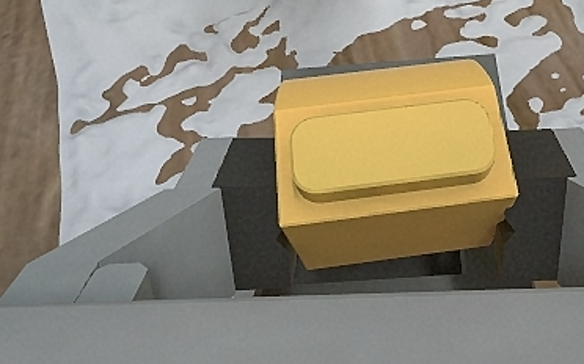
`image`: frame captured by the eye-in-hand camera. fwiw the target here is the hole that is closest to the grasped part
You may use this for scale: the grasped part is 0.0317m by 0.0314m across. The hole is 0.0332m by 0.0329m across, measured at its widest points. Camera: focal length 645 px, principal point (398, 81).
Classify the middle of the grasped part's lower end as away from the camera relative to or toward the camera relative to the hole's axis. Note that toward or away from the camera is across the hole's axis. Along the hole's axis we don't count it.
Toward
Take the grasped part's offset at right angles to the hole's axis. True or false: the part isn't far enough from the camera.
True
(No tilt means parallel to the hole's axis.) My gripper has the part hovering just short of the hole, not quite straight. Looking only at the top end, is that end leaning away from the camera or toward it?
Toward the camera.
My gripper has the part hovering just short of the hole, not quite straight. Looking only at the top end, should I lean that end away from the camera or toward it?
Away from the camera.
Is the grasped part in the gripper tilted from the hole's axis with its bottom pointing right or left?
Left
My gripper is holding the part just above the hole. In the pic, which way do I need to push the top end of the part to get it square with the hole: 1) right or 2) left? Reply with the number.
2
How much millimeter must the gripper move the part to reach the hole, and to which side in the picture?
2.6 mm to the left
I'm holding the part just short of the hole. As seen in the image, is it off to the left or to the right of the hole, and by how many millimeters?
To the right, 2.6 mm
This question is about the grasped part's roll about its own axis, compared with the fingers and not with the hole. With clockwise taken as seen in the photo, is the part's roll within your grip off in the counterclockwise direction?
Yes
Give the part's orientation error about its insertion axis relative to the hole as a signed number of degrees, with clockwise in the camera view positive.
-5°
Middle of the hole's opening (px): (380, 203)
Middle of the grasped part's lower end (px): (387, 170)
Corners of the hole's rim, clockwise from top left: (305, 142), (451, 132), (466, 273), (296, 284)
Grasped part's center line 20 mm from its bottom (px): (386, 127)
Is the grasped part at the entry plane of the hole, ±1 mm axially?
No
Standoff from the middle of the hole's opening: 20.3 mm
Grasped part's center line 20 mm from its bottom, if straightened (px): (377, 106)
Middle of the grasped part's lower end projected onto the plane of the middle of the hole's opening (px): (396, 220)
